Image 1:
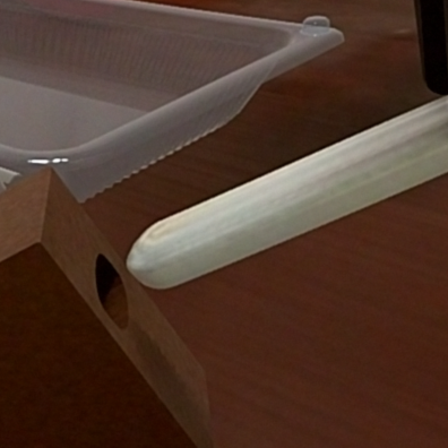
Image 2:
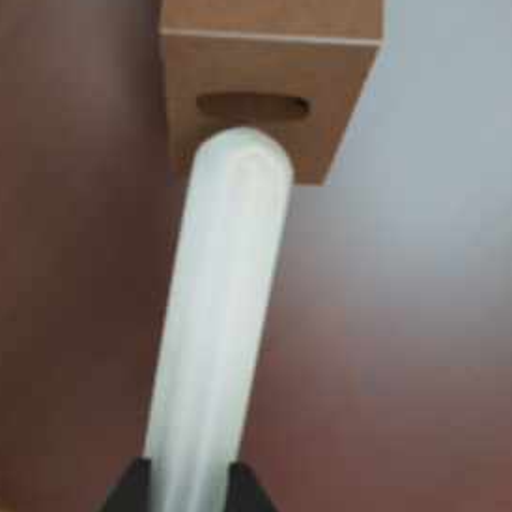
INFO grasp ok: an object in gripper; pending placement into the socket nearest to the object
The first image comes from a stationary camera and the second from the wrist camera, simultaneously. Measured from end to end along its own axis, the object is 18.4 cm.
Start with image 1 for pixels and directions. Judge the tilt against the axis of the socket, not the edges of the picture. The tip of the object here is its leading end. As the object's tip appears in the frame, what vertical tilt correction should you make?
Tip tilted down
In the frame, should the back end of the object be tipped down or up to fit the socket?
up
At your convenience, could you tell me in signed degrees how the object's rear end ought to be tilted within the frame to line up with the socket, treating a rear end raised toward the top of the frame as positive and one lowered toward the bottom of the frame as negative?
+3°
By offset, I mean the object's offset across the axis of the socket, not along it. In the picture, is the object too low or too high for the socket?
It's too high in the picture.
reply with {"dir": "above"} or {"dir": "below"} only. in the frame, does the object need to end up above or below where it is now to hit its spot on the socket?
{"dir": "below"}
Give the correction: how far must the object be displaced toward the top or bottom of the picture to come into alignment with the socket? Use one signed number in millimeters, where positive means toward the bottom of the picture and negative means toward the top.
+2 mm
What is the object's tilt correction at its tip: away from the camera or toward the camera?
The tip needs 6° toward the camera.
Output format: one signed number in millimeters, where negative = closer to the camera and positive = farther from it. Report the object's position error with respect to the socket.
-1
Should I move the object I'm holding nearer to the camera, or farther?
I should move it farther.
